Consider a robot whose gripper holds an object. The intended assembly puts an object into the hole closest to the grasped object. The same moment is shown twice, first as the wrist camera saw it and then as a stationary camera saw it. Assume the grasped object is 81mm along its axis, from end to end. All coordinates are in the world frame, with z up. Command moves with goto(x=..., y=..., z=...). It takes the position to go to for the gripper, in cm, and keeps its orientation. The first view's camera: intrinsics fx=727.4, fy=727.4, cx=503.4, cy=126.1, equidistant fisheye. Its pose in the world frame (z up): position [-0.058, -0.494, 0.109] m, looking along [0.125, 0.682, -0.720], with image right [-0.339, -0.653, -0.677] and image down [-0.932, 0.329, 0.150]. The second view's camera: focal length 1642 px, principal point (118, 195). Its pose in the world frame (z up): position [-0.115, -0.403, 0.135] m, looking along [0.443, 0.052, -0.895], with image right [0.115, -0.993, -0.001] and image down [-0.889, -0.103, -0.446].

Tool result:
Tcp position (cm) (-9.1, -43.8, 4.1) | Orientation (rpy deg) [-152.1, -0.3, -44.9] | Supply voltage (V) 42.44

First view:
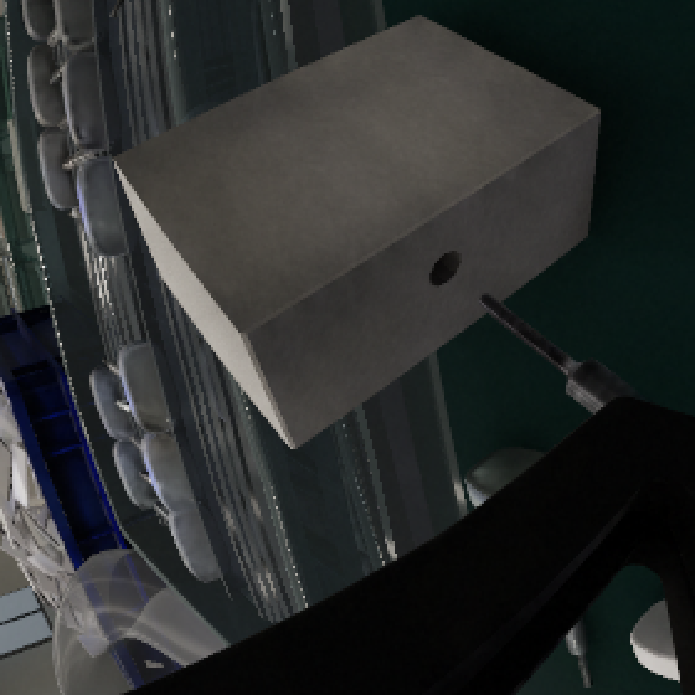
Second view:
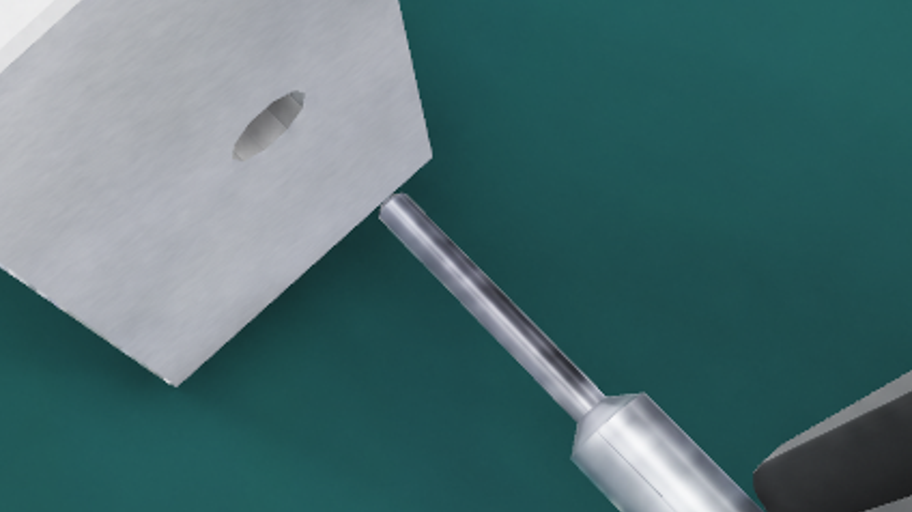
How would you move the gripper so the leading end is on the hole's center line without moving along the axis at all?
goto(x=-9.2, y=-43.7, z=3.9)
